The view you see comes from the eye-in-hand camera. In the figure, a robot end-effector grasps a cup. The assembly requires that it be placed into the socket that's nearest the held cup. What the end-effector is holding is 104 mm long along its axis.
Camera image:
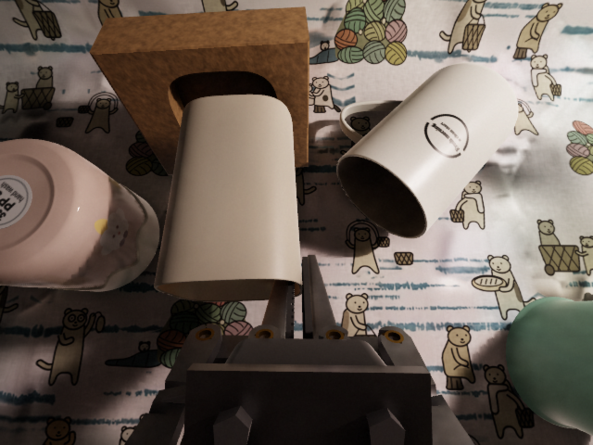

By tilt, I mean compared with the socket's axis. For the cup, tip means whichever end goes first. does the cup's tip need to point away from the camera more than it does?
yes

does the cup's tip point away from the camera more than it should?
no

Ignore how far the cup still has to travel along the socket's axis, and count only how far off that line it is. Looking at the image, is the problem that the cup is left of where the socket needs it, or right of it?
It's right of it.

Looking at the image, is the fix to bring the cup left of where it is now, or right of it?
The fix is to bring it left.

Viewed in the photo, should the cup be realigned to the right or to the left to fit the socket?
Left
